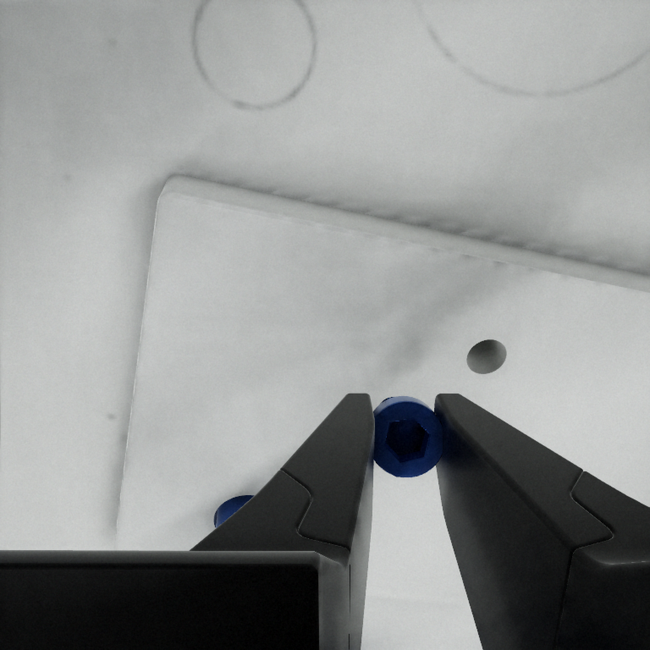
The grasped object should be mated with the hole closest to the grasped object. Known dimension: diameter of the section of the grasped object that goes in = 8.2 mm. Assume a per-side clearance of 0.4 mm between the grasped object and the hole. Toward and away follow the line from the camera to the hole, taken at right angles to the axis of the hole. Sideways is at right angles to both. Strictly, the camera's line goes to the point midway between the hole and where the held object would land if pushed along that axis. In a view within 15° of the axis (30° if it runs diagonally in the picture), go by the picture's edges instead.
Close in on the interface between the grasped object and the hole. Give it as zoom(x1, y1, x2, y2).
zoom(170, 290, 520, 640)
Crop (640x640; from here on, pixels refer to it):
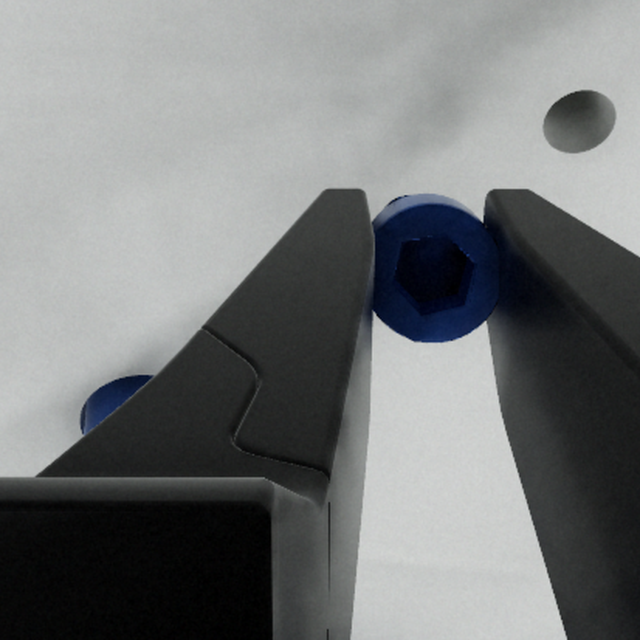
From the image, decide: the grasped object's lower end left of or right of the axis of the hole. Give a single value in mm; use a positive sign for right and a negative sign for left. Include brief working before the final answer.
Leading end at (411, 229), hole at (579, 122)
Gap along the axis ≈ 11.9 mm
Pushed straight in, it lands at (393, 170)
Its miss has a component of 190.0 px left
Scale that way ≈ 8.14 px/mm
Offset = 190.0 / 8.14 = 23.3 mm
Answer: -23.3
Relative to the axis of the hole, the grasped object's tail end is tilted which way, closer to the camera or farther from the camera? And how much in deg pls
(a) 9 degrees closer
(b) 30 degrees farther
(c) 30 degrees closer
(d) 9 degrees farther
c
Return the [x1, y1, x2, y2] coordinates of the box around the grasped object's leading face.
[375, 194, 446, 264]
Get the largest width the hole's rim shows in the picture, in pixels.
75
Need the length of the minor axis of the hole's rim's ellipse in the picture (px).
58
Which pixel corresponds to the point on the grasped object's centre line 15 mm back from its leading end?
(421, 249)
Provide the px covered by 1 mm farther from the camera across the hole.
6.5
